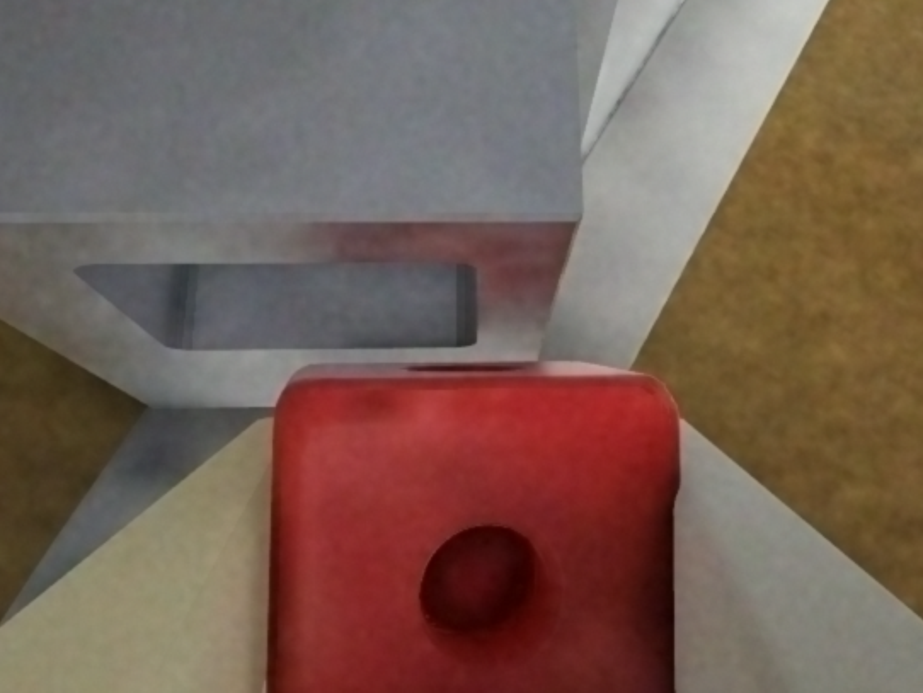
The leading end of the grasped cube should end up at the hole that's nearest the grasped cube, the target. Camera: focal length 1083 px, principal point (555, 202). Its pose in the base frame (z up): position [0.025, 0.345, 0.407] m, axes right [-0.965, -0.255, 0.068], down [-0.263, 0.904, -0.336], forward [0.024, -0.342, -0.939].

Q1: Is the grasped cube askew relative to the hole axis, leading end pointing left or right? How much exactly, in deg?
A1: left, 1°
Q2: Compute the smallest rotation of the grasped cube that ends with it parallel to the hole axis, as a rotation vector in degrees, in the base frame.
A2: [13, 4, 1]
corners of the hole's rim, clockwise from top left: (62, 264), (480, 262), (476, 347), (169, 350)
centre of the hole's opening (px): (303, 312)
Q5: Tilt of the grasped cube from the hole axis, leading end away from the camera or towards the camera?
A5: towards
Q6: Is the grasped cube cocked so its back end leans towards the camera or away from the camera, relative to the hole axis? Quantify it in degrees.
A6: away, 14°
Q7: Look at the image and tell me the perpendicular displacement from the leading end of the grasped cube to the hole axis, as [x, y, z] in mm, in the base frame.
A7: [15.5, 4.6, -2.8]
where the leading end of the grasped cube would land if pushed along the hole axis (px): (463, 304)
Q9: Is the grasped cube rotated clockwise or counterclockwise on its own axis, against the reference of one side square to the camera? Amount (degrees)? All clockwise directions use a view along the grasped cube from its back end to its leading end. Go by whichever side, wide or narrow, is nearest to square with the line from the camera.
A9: clockwise, 7°
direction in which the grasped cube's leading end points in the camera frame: [0.00, -0.99, 0.10]
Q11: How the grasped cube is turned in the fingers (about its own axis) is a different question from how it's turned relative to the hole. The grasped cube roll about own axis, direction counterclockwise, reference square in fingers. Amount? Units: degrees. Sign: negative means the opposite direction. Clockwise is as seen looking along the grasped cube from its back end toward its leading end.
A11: -7
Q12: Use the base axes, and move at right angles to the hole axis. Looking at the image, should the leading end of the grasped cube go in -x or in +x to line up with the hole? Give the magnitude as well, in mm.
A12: +x, 16 mm
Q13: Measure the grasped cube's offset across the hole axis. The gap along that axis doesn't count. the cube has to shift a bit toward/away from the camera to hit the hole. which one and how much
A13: away, 4 mm
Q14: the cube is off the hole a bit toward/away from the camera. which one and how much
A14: toward, 4 mm
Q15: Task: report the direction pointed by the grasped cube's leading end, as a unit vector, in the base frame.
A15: [0.26, -0.93, 0.24]
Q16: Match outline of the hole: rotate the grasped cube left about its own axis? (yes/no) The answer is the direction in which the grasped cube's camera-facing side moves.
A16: yes
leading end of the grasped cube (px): (463, 368)
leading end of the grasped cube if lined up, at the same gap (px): (300, 376)
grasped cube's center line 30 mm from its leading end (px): (460, 685)
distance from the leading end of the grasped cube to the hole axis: 16 mm
